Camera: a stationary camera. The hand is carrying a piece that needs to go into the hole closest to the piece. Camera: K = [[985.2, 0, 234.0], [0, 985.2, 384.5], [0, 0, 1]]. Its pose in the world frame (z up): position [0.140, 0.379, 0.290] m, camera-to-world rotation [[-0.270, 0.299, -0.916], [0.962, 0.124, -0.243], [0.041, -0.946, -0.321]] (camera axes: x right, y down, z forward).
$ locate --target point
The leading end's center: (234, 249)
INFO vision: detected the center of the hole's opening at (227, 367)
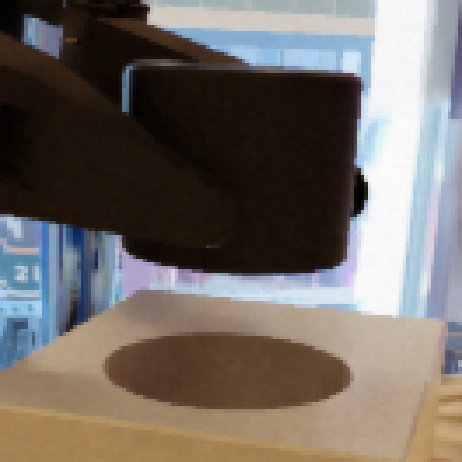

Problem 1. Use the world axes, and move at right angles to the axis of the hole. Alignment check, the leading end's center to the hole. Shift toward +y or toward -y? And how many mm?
0 mm
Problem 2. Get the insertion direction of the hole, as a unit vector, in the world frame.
[0.00, 0.00, -1.00]
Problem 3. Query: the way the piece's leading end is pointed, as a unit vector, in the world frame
[-0.01, -0.01, -1.00]
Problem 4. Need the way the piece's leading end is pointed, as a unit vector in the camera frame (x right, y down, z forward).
[-0.05, 0.94, 0.33]
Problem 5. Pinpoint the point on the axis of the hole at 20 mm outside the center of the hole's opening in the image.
(233, 228)
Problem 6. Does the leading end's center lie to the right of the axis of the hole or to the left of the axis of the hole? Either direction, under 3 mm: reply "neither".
neither
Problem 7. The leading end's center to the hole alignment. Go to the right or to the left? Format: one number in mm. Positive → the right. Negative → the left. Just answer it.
0
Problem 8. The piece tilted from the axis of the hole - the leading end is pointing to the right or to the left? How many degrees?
1° left
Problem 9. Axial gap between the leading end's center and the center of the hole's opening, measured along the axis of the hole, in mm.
17 mm
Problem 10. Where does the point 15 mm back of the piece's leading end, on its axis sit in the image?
(240, 138)
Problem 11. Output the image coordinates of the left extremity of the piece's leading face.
(122, 243)
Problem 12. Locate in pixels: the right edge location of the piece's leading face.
(346, 255)
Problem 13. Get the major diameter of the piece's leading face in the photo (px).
224
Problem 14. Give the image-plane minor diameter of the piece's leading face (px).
46
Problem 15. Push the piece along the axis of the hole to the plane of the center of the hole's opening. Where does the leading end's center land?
(229, 366)
